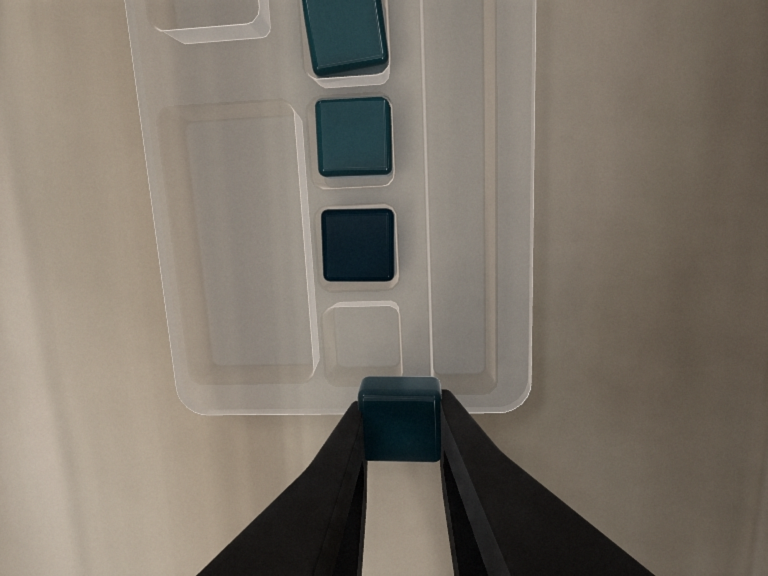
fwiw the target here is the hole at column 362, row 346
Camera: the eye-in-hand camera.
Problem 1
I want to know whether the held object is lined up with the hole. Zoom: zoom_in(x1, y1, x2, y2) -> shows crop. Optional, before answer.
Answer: zoom_in(250, 280, 540, 570)
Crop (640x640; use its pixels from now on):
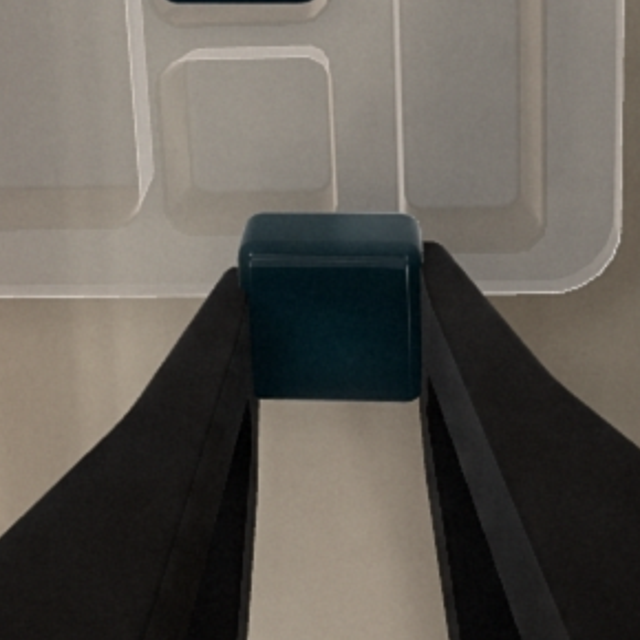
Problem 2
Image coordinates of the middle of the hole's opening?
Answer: [247, 147]
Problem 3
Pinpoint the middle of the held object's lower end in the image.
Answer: [334, 281]
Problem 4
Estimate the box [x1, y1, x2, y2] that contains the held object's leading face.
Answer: [246, 206, 420, 354]
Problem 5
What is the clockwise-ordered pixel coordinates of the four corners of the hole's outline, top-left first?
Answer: [155, 60], [331, 55], [338, 232], [167, 234]
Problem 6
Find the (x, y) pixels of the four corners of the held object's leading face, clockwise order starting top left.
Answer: [246, 206], [418, 206], [420, 354], [256, 351]
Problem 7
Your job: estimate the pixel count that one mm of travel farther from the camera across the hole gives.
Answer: 7.5
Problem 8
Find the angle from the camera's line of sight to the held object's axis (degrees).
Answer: 33
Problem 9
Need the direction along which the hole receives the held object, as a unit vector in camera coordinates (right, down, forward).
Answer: [0.08, -0.17, 0.98]
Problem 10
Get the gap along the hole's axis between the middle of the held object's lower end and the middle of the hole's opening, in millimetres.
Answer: 8.4
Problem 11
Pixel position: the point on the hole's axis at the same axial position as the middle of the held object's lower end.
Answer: [238, 168]
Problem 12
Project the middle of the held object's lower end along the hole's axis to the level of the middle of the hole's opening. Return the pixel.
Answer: [337, 252]
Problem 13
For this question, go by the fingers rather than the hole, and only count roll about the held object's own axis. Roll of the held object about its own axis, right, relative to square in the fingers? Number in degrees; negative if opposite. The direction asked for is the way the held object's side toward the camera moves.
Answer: 0
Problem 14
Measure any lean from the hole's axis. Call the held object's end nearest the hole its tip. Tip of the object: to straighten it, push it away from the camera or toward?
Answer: Away
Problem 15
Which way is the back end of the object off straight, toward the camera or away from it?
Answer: Away from the camera, by 8°.
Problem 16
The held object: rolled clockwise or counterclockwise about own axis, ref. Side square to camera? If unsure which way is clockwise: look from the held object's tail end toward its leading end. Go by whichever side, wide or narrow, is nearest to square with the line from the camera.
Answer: Counterclockwise
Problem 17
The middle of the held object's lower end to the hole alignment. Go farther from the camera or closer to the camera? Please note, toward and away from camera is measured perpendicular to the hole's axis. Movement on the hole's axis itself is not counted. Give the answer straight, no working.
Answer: Closer
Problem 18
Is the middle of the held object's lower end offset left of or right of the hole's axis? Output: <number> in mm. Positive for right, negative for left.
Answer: 14.1
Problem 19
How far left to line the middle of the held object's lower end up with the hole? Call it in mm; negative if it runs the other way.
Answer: 14.1
